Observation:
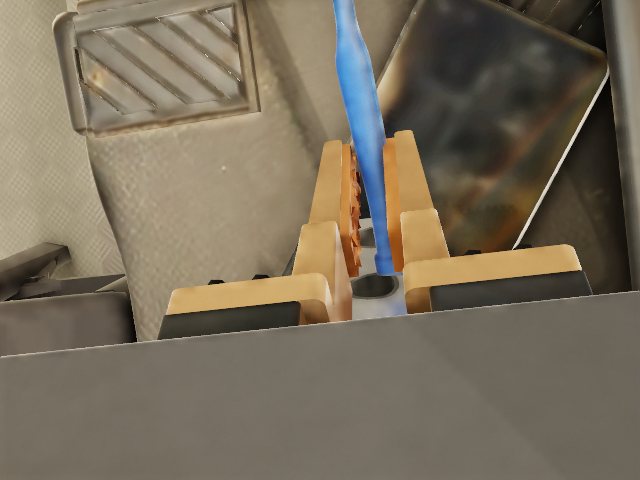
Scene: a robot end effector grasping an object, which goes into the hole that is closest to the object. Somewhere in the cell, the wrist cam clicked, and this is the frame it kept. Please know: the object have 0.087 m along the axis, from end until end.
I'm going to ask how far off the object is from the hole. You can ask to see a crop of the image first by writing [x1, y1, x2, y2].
[320, 200, 460, 340]
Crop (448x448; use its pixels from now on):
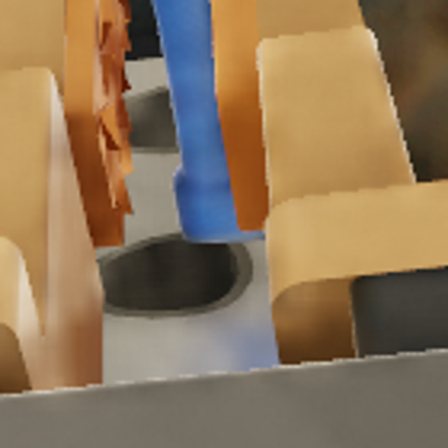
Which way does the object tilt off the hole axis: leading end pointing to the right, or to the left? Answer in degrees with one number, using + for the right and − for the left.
1
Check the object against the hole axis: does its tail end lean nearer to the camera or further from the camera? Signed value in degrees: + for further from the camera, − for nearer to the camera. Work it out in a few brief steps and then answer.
If it were straight, the object would be seen about 49° from end-on
It's seen about 44° from end-on
Its tail end leans 49 - 44 = 5° nearer to the camera, so its leading end points further from the camera
Answer: -5
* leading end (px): (230, 240)
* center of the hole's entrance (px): (168, 274)
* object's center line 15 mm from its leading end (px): (207, 117)
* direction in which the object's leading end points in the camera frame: [0.20, 0.72, 0.66]
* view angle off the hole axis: 49 degrees
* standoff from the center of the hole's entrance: 4.8 mm
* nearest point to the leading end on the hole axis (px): (160, 234)
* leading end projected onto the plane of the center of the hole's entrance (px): (237, 280)
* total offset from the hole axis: 6.5 mm
